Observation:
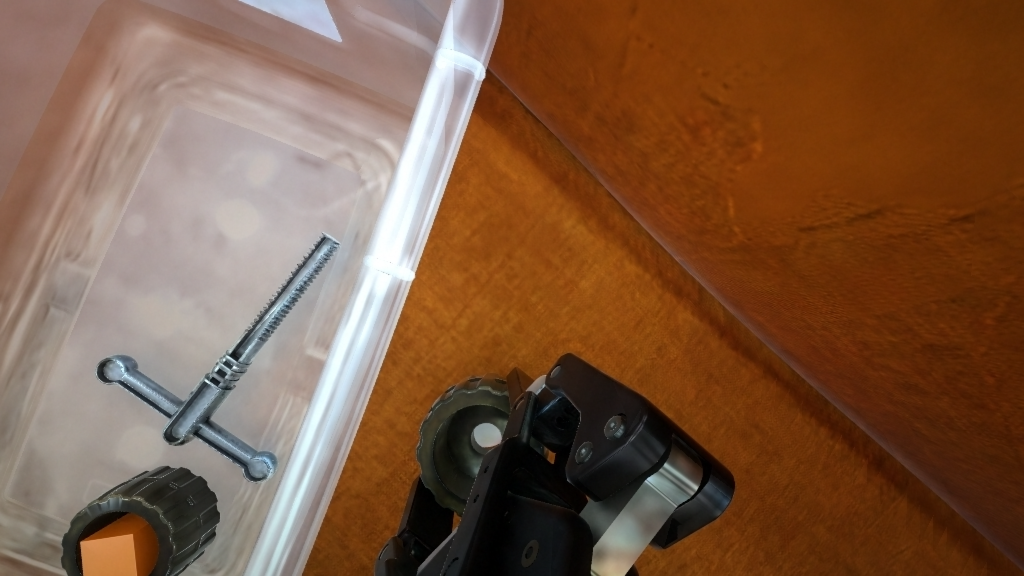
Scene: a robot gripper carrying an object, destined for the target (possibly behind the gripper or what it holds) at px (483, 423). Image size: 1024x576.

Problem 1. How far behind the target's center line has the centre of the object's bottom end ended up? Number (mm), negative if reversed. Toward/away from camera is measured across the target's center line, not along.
2
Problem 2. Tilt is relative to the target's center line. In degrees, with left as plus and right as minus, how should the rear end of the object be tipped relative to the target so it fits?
-5°
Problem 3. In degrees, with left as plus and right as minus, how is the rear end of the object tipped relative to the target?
+5°
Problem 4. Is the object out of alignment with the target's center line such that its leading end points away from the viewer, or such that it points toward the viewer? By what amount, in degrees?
away, 4°
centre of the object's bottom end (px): [488, 432]
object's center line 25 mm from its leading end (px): [481, 449]
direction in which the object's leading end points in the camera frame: [0.06, 0.07, 1.00]
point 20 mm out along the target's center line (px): [480, 439]
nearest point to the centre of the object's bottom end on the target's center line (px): [482, 427]
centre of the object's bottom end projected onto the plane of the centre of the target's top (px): [489, 428]
